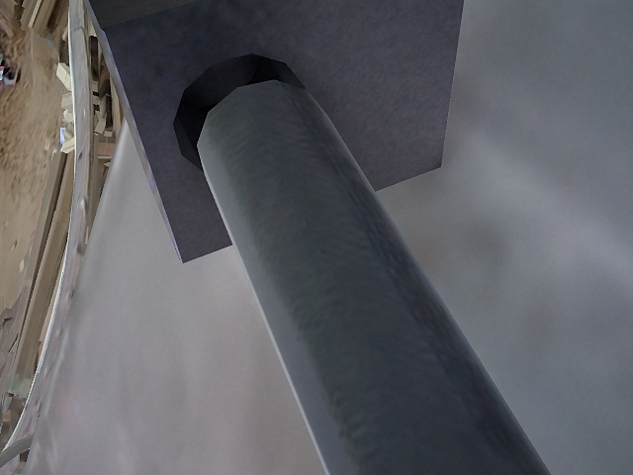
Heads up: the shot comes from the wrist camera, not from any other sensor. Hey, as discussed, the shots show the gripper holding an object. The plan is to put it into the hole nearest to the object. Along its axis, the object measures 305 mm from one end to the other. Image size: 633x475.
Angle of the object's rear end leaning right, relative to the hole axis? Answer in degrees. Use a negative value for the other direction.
-2
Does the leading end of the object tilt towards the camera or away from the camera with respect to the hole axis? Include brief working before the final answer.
If it were straight, the object would be seen about 46° from end-on
It's seen about 41° from end-on
Its rear end leans 46 - 41 = 5° towards the camera, so its leading end points away from the camera
=> away
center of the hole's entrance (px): [243, 121]
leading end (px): [265, 144]
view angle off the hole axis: 43°
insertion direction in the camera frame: [-0.41, -0.71, 0.58]
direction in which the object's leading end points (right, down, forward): [-0.35, -0.68, 0.65]
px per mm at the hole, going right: 3.8
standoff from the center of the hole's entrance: 10.6 mm
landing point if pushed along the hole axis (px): [250, 118]
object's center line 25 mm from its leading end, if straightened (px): [304, 211]
